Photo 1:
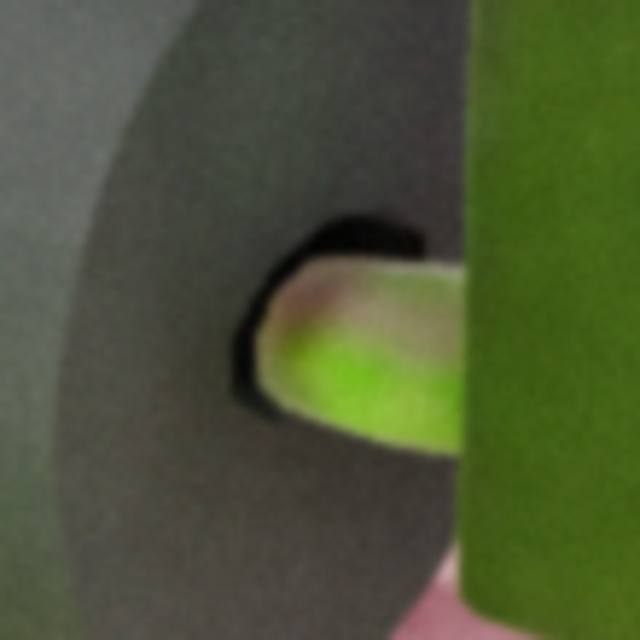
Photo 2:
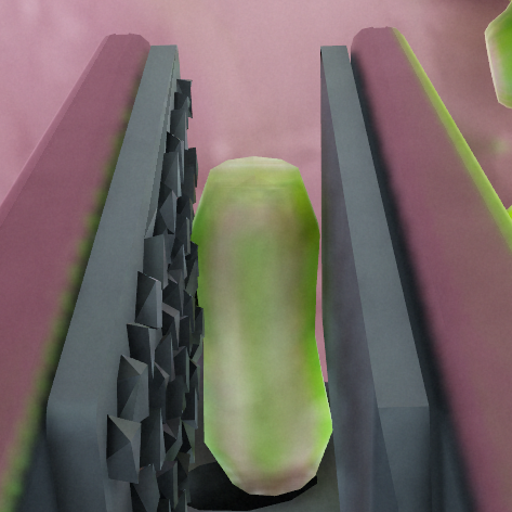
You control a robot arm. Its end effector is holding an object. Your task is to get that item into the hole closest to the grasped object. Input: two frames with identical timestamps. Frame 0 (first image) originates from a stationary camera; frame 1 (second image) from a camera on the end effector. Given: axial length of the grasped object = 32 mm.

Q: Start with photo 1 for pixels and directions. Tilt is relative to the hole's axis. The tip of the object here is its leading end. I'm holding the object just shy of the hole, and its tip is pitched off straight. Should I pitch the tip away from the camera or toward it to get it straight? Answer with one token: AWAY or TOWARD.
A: TOWARD
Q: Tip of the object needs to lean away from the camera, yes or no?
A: No
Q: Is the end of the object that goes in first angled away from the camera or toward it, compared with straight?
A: away
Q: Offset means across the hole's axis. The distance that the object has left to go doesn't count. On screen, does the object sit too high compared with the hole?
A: No
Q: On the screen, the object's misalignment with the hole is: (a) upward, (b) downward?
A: (b) downward
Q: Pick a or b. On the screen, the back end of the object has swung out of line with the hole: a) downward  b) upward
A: b
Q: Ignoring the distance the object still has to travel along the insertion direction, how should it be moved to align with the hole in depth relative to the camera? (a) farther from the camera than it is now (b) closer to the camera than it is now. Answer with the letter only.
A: a
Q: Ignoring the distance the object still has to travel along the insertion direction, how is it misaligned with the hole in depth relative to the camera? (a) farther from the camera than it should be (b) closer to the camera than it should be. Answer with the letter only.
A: b
